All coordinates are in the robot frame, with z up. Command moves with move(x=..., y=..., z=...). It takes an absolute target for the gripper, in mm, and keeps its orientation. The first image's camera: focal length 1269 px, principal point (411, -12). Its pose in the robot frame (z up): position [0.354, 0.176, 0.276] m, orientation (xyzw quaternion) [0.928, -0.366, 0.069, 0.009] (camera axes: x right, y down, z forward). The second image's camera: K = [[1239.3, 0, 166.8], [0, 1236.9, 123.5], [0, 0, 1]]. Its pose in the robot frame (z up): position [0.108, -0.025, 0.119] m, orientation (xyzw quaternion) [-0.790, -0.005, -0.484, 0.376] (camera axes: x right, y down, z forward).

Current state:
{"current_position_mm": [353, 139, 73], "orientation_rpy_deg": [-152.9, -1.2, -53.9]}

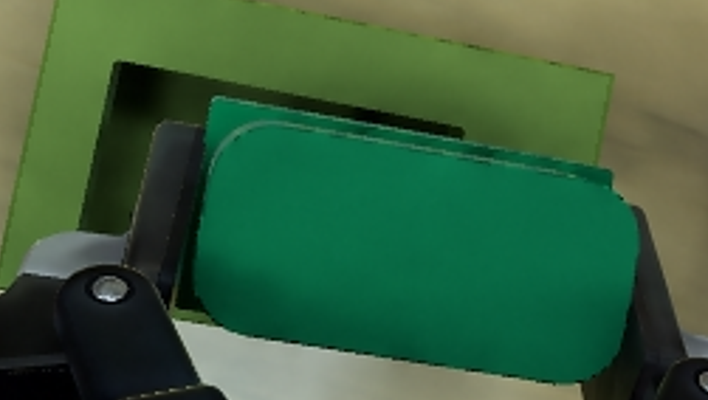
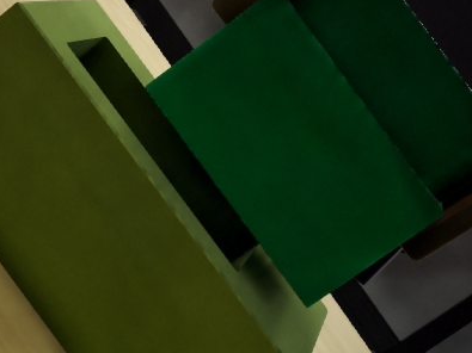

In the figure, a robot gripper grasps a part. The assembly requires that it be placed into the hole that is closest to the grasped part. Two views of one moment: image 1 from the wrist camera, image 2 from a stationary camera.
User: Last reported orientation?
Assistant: [-152.9, -1.2, -53.9]
